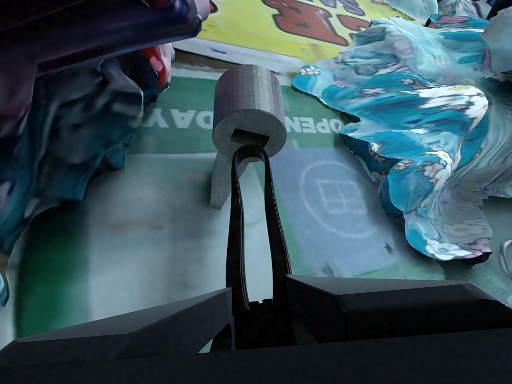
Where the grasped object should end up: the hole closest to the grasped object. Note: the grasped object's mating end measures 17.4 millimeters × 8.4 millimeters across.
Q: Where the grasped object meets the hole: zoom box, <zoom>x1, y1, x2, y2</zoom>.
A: <zoom>150, 90, 330, 270</zoom>
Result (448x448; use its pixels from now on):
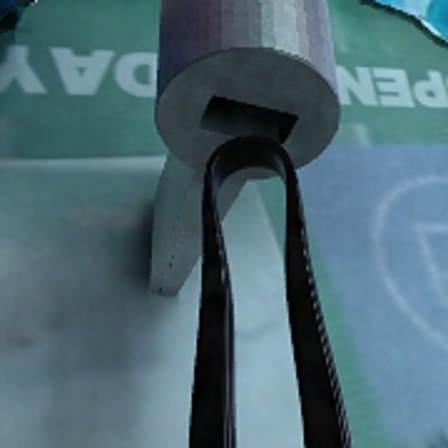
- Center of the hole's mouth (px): (248, 122)
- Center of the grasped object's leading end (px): (248, 148)
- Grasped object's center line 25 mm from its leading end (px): (256, 260)
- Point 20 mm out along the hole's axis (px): (251, 199)
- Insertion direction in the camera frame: [-0.04, -0.83, 0.56]
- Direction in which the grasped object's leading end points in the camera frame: [-0.07, -0.85, 0.53]
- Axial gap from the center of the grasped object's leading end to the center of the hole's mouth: 10.7 mm
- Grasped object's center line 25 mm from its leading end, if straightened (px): (252, 257)
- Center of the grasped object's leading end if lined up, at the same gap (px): (250, 162)
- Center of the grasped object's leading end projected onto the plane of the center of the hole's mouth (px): (246, 107)
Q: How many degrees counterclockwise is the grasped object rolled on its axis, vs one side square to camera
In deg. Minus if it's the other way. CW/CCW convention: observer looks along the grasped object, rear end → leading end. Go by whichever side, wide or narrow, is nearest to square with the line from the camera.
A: 3
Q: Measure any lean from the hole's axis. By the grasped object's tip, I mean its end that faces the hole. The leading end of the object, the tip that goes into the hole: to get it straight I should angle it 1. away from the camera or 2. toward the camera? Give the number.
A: 1
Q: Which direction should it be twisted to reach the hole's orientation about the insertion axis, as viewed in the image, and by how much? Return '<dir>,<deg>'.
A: clockwise,25
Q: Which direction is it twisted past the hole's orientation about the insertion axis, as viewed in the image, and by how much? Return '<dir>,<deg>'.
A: counterclockwise,25
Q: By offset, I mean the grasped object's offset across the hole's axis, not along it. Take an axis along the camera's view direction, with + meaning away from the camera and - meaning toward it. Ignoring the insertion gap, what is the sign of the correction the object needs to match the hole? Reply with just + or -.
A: +
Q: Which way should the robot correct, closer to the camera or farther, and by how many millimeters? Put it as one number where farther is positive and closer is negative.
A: +4.0 mm
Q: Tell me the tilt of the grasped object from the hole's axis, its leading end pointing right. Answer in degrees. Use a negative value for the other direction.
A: -2
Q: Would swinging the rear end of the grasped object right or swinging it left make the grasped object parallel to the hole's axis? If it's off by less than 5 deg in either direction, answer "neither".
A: neither
